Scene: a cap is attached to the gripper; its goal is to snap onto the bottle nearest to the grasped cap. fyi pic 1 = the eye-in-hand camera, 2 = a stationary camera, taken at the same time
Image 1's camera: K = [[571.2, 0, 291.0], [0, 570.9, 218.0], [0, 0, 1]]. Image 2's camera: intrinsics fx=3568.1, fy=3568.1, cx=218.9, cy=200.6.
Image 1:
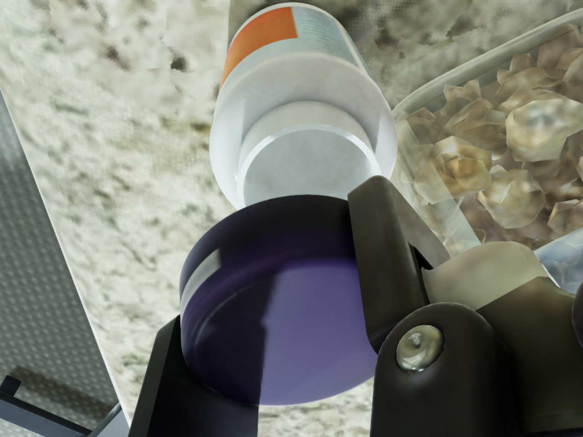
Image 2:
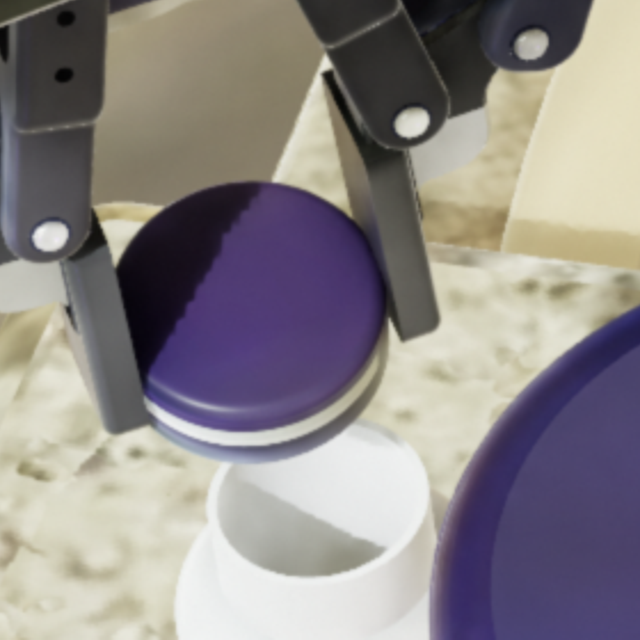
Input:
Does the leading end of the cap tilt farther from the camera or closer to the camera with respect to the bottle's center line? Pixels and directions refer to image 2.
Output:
Farther
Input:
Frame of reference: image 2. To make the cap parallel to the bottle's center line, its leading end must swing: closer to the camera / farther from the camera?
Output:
Closer
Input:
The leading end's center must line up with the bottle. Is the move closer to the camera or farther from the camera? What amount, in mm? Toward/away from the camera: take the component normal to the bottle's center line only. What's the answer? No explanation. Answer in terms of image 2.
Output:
Closer, 2.6 mm
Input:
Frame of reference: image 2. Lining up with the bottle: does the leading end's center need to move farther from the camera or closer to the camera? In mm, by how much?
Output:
Closer, 2.6 mm
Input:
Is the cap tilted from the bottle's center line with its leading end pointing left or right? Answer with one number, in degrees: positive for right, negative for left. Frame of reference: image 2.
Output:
-1
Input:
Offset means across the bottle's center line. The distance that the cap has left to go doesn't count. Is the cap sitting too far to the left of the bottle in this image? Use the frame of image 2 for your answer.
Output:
Yes
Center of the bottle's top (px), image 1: [309, 192]
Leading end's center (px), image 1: [289, 278]
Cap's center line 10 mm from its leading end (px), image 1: [300, 320]
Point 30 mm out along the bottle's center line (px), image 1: [320, 266]
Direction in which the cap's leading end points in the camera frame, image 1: [-0.18, -0.65, 0.74]
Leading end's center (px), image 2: [253, 345]
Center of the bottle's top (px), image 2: [317, 497]
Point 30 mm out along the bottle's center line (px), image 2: [293, 364]
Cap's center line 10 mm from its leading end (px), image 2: [248, 310]
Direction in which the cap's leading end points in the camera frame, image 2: [0.08, 0.53, 0.84]
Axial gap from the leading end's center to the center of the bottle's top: 32.9 mm
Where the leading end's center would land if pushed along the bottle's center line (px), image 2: [280, 491]
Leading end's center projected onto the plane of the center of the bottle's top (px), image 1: [284, 194]
